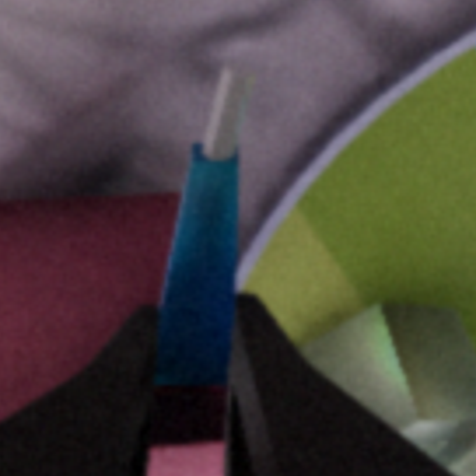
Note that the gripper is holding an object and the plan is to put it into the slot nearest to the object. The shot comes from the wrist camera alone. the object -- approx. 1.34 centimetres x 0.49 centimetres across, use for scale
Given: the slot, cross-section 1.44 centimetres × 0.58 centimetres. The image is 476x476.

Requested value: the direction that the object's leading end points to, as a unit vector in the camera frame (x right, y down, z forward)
[-0.12, 0.77, 0.63]
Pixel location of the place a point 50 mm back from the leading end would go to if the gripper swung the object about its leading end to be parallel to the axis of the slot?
[224, 132]
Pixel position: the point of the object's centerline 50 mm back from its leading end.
[228, 84]
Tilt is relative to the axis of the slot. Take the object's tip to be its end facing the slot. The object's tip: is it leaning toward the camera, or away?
toward
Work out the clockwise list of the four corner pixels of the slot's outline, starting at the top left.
[123, 367], [214, 361], [220, 390], [128, 397]
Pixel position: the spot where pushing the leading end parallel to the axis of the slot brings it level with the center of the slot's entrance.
[189, 382]
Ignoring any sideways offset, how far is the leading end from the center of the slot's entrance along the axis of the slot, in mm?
1 mm
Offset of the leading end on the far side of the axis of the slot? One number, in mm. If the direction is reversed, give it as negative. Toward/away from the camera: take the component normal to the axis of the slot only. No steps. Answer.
0
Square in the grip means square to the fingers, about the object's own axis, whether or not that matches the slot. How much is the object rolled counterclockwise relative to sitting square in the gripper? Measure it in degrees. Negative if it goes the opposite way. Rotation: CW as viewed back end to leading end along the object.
1
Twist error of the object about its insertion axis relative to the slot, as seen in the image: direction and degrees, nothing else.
clockwise 12°
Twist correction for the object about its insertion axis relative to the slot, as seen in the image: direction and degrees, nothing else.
counterclockwise 12°
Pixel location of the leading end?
[189, 379]
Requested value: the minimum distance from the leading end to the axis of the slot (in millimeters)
3 mm
